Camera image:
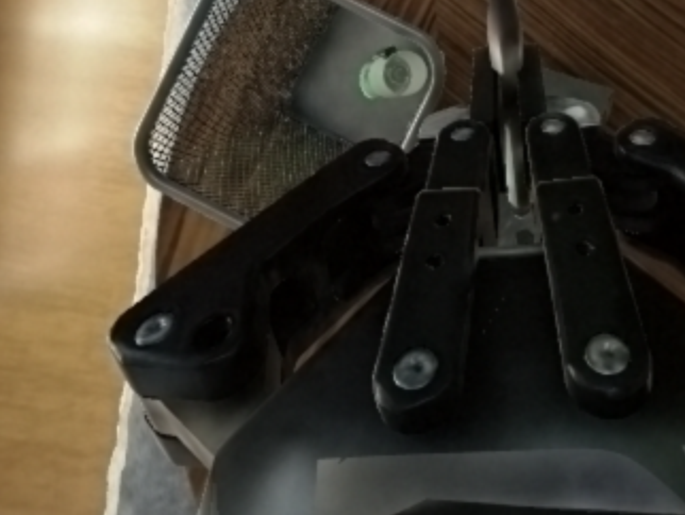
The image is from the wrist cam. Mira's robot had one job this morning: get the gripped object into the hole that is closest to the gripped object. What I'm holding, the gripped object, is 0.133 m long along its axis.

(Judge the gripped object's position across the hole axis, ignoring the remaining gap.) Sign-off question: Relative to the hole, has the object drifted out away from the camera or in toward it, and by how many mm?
In toward the camera, 3 mm
